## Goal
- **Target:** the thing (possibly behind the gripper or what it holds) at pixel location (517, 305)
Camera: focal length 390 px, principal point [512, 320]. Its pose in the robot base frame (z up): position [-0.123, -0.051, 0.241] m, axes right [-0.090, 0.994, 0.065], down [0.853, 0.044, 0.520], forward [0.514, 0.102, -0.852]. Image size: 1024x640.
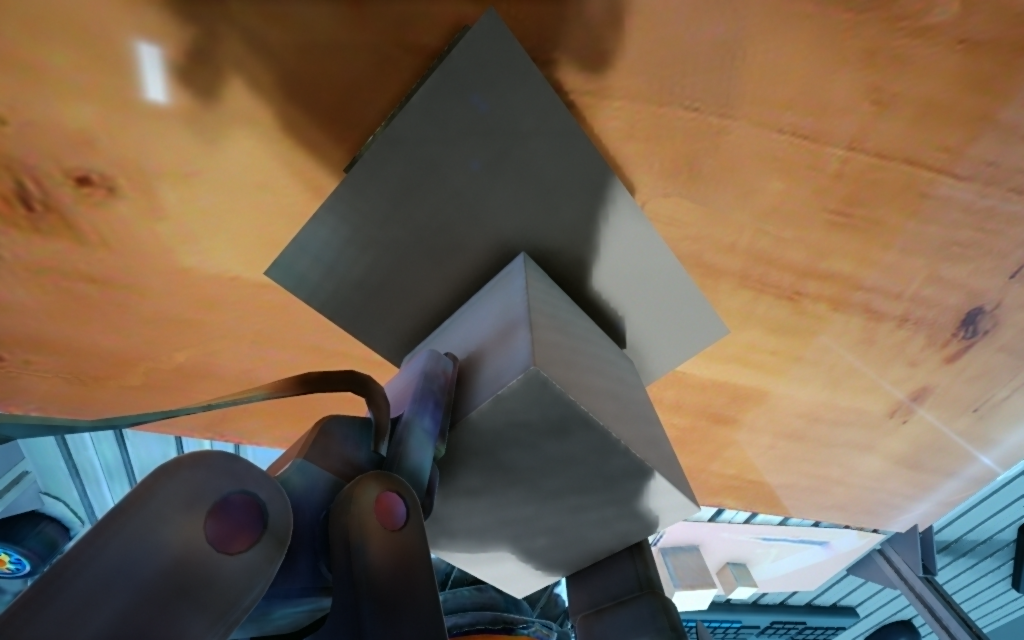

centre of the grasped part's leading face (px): [519, 359]
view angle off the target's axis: 29.7 deg
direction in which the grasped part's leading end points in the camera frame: [-0.01, -0.51, 0.86]
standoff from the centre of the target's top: 5 mm
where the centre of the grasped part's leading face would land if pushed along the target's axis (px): [517, 351]
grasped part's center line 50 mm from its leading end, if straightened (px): [534, 480]
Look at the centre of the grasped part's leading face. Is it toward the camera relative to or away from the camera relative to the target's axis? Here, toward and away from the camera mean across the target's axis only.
away
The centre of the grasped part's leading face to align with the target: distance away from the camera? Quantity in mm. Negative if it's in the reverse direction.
-19
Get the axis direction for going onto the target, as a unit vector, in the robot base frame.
[0.00, 0.00, -1.00]
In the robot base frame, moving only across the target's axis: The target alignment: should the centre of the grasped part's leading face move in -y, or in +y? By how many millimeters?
-y, 2 mm
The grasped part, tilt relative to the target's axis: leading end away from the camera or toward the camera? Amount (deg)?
away, 1.4 deg
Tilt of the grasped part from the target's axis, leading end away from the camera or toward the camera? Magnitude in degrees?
away, 1.4 deg
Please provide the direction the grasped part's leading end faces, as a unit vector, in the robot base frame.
[0.01, 0.06, -1.00]
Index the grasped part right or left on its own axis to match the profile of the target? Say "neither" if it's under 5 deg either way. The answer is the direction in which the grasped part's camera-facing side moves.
neither
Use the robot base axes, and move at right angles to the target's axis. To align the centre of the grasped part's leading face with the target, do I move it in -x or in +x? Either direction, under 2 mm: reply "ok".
-x
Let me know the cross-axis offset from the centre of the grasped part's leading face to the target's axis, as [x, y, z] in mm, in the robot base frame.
[-19.3, -2.0, 0.0]
